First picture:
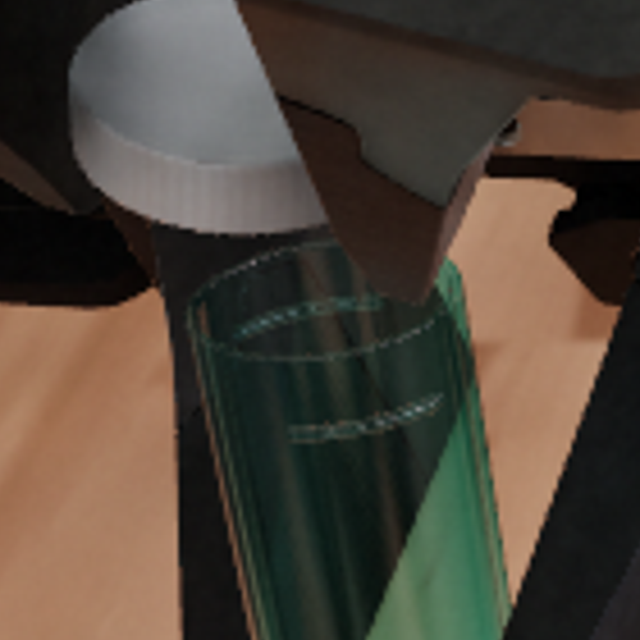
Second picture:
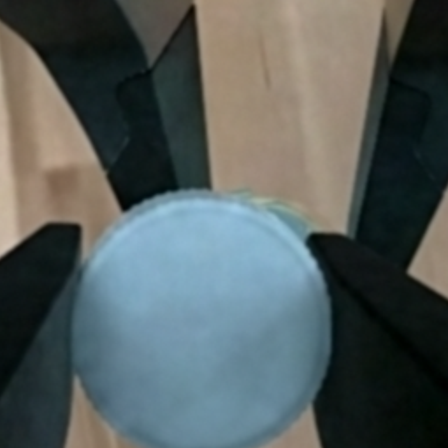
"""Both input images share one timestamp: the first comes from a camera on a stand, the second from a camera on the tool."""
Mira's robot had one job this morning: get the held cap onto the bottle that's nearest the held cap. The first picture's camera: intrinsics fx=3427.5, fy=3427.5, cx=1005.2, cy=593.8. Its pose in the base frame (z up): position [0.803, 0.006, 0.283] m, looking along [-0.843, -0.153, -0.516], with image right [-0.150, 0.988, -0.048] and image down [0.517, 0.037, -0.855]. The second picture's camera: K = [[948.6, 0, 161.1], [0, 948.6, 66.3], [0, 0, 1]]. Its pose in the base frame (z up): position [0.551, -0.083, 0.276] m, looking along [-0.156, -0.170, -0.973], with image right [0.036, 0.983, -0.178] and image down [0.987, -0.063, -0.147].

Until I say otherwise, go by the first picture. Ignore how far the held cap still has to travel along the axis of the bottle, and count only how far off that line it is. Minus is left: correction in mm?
4.4 mm

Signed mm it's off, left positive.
4.4 mm

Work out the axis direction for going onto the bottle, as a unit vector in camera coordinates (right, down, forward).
[0.05, 0.86, 0.52]

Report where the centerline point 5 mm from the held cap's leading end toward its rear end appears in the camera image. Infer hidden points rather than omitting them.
(240, 87)

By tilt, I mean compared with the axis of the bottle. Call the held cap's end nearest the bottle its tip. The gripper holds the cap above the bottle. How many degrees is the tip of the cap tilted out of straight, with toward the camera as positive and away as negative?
-12°

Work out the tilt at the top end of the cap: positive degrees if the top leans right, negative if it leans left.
+7°

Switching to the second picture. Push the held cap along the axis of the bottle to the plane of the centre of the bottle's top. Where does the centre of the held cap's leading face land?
(214, 301)

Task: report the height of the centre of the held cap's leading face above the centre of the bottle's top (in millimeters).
14.1

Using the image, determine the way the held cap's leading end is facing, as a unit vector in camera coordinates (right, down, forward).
[-0.03, 0.01, 1.00]

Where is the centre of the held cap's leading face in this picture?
(197, 314)

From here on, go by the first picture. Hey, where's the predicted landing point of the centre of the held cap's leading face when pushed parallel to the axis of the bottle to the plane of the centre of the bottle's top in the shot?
(269, 298)

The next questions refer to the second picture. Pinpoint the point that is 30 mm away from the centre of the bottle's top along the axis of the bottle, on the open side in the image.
(221, 322)

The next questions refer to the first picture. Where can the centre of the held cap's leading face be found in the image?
(241, 140)

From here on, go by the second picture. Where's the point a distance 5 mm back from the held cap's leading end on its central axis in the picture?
(200, 326)

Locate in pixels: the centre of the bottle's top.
(250, 293)

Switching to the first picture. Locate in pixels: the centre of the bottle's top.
(323, 295)

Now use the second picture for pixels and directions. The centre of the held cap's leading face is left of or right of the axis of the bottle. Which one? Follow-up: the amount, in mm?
4.4 mm left

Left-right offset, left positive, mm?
4.4 mm
